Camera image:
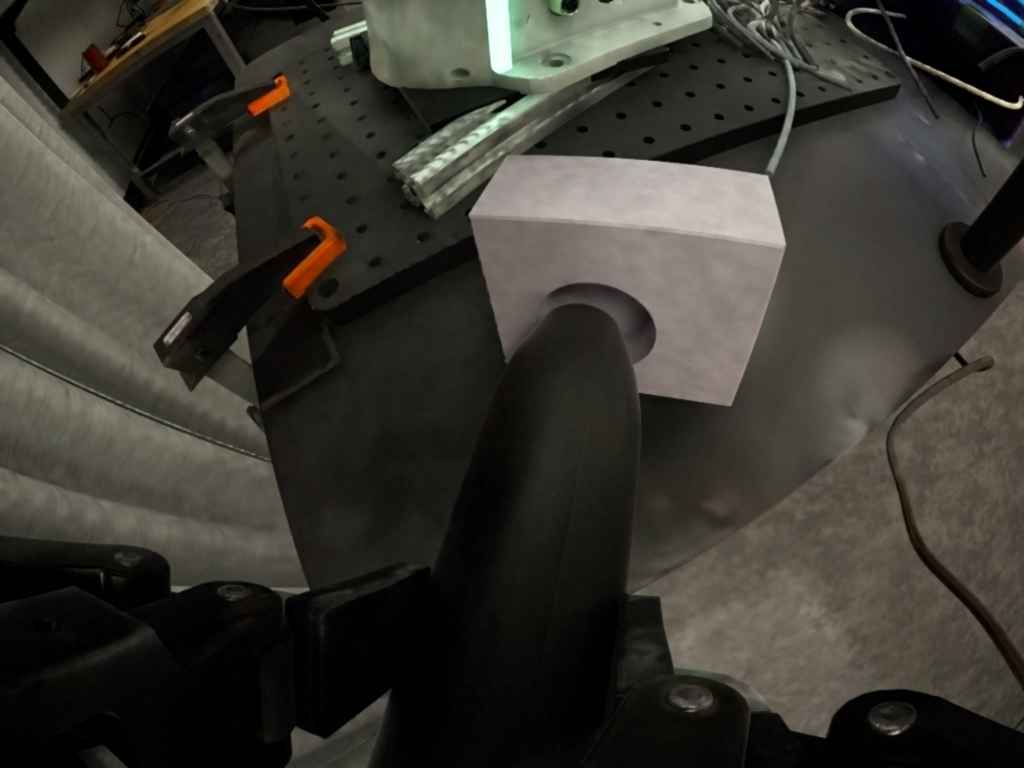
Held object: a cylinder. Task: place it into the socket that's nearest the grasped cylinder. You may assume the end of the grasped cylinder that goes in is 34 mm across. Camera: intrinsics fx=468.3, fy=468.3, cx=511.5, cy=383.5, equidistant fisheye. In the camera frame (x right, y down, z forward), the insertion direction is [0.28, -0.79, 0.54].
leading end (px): [580, 334]
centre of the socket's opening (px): [595, 329]
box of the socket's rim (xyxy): [536, 282, 655, 369]
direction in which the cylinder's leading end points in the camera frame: [0.22, -0.73, 0.65]
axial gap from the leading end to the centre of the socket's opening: 2.4 mm
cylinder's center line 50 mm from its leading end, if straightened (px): [538, 487]
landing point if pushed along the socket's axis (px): [582, 329]
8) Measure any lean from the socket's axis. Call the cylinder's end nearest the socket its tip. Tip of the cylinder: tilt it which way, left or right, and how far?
3° to the right
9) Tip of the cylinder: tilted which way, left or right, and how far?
3° to the left
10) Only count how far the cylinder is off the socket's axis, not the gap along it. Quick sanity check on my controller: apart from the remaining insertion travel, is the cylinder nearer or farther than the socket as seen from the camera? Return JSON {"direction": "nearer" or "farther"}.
{"direction": "farther"}
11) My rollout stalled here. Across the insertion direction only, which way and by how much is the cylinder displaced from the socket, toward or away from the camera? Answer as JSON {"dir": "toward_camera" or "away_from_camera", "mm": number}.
{"dir": "away_from_camera", "mm": 1.1}
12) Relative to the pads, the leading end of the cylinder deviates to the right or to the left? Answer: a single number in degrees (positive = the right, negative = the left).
1
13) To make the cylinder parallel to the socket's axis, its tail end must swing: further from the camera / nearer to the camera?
further
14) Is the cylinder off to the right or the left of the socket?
It's off to the left.
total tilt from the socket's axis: 8°
